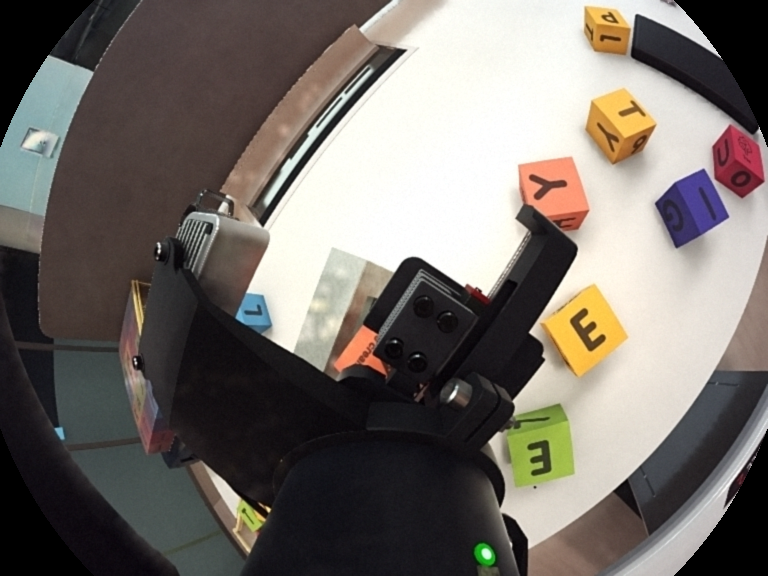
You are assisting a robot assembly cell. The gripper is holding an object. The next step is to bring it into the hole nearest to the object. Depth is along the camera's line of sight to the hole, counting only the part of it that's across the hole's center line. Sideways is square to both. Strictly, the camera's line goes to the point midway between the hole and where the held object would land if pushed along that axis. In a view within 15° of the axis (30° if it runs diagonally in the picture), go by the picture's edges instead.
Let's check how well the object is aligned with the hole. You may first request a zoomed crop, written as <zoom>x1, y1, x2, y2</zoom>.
<zoom>260, 220, 470, 430</zoom>
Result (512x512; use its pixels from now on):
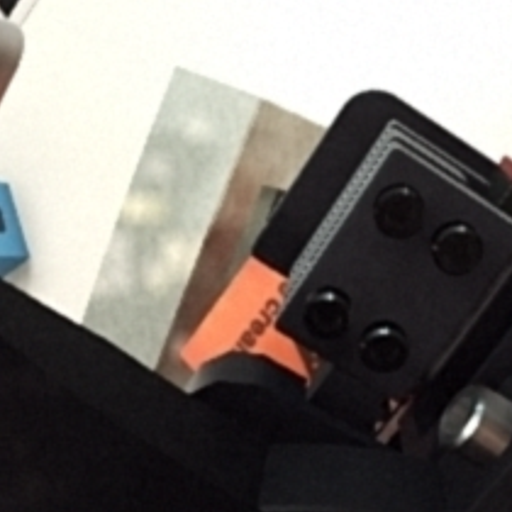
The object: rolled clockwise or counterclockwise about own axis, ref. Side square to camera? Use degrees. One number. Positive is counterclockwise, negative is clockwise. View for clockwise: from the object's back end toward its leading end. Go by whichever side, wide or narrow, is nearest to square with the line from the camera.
15.2
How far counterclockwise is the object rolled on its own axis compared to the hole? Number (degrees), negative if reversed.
-4.6
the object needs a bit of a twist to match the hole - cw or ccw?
ccw
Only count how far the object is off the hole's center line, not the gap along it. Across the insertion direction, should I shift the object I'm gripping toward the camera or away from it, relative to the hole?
I should shift it away from the camera.
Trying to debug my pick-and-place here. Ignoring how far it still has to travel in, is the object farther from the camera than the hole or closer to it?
Closer
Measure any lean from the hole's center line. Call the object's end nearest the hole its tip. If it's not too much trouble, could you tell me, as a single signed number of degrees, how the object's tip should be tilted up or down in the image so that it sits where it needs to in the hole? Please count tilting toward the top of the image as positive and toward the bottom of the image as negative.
-14.1°
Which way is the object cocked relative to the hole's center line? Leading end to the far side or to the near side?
far side
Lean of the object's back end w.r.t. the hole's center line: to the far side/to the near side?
near side
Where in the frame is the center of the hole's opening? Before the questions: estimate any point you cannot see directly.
(272, 271)
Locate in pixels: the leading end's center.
(286, 285)
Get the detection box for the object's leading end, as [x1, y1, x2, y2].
[178, 191, 376, 355]
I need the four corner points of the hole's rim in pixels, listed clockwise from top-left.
(262, 184), (336, 201), (280, 337), (196, 352)
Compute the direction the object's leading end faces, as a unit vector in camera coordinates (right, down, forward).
[-0.67, -0.54, 0.51]
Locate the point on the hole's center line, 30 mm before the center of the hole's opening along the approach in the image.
(357, 314)
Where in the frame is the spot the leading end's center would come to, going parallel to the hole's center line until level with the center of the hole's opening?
(240, 261)
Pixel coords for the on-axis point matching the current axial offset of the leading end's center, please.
(315, 293)
